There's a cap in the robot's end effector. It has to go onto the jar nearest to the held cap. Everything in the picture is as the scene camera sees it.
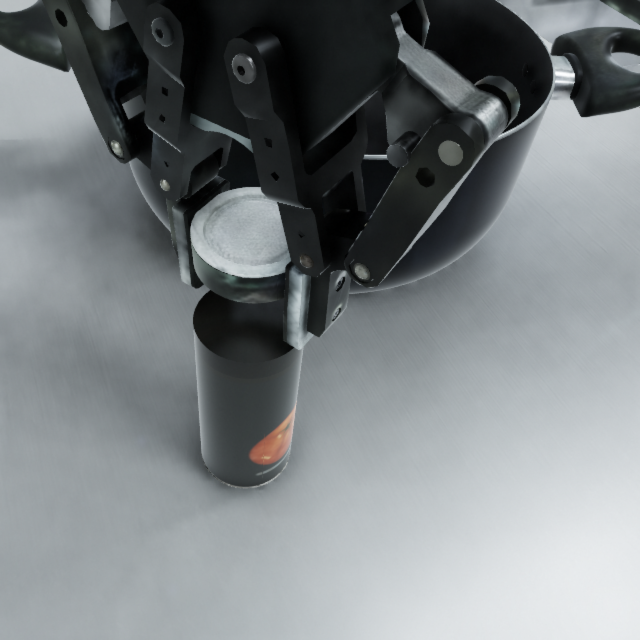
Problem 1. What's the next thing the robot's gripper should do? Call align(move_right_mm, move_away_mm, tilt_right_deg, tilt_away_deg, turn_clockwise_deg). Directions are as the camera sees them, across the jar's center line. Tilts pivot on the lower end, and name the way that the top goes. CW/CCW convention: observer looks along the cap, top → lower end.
align(-0.9, -4.3, 2, 3, 0)
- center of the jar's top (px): (250, 318)
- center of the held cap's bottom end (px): (255, 256)
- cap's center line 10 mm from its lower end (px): (254, 234)
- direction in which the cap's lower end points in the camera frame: [-0.06, 0.62, 0.78]
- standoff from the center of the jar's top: 25.8 mm
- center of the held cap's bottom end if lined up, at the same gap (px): (251, 265)
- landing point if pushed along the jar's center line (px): (253, 309)
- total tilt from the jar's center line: 4°
